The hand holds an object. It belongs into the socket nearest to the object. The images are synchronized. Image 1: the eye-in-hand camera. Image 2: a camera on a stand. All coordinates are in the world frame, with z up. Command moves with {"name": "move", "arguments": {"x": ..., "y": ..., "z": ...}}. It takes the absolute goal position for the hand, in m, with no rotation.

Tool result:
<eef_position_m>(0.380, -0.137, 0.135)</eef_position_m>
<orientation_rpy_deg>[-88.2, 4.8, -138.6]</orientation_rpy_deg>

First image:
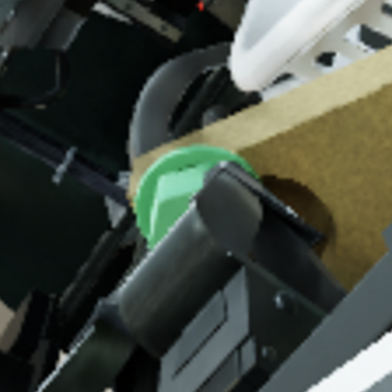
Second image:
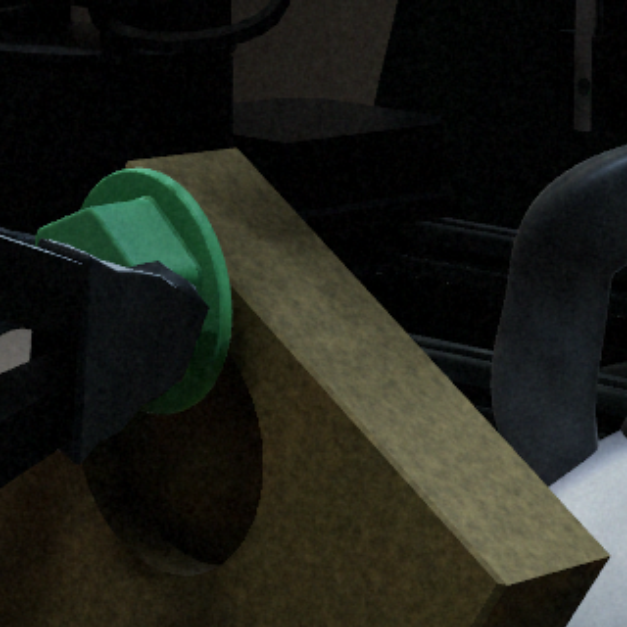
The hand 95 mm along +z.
{"name": "move", "arguments": {"x": 0.380, "y": -0.137, "z": 0.230}}
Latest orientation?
[-88.2, 4.8, -138.6]
